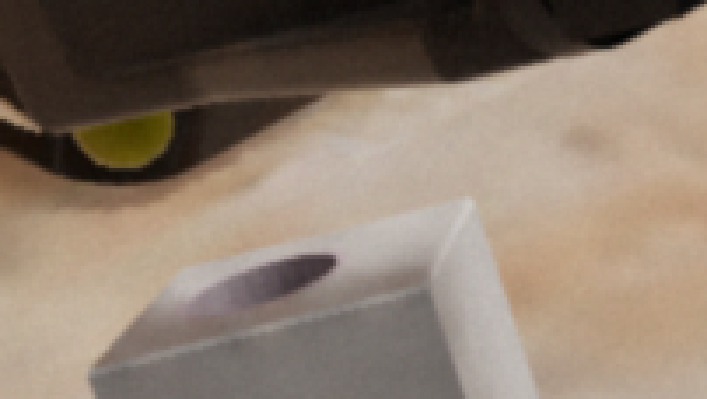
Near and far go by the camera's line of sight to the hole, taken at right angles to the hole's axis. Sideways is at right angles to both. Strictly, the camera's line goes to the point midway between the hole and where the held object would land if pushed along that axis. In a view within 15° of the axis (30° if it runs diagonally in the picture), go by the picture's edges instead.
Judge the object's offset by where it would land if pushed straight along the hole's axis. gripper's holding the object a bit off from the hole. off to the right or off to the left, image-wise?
to the left
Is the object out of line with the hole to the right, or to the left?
left
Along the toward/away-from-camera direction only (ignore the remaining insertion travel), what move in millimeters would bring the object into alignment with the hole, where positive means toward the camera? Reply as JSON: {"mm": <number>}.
{"mm": 5}
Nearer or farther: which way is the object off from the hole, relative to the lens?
Farther
